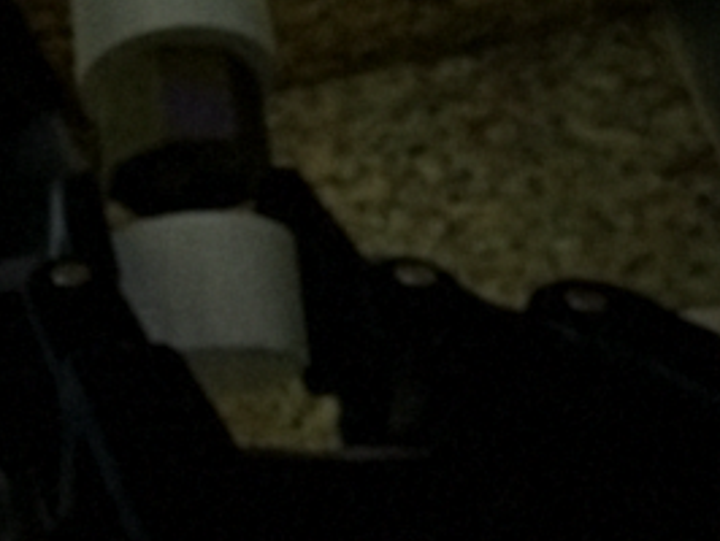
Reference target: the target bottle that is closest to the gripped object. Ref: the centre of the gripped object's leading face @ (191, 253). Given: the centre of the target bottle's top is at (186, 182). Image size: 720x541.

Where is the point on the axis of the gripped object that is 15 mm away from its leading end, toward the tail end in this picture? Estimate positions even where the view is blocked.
(200, 346)

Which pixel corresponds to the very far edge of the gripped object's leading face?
(194, 287)

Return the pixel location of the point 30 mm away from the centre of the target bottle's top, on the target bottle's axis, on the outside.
(207, 374)

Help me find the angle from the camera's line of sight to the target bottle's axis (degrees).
60°

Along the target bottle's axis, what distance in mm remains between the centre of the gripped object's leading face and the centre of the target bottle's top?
6.3 mm

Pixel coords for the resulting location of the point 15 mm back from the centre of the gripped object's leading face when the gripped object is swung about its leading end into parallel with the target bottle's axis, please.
(200, 344)

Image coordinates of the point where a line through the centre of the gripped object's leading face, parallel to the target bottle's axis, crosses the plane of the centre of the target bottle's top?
(187, 218)

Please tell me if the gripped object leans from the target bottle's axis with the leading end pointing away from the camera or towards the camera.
towards

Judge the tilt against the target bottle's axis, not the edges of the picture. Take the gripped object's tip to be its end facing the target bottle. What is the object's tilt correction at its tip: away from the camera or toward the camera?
The tip needs 5° away from the camera.

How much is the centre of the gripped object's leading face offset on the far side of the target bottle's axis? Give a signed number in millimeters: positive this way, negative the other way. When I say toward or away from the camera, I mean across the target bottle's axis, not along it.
11.3

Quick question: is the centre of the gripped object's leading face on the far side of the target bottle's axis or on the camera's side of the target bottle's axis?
far side
